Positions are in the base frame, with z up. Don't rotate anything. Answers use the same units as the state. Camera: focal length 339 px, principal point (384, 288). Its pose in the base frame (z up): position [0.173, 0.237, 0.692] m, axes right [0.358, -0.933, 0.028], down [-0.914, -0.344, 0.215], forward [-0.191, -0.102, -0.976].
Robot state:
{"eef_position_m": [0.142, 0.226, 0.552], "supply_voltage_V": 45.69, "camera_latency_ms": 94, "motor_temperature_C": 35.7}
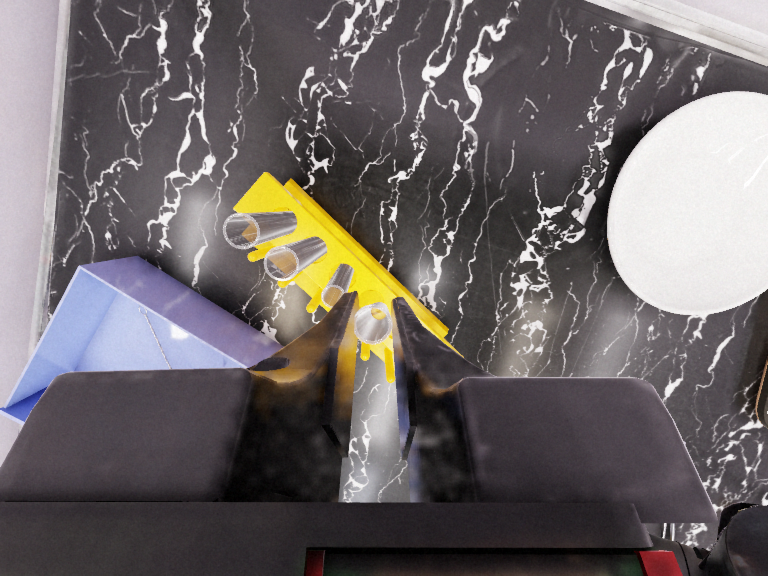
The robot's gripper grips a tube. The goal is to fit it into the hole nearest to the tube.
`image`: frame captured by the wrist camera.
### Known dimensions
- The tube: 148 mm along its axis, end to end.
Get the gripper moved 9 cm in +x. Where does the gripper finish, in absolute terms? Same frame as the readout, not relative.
[0.232, 0.226, 0.552]

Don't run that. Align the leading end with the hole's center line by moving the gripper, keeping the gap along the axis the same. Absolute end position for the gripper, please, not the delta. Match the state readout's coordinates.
[0.145, 0.235, 0.552]
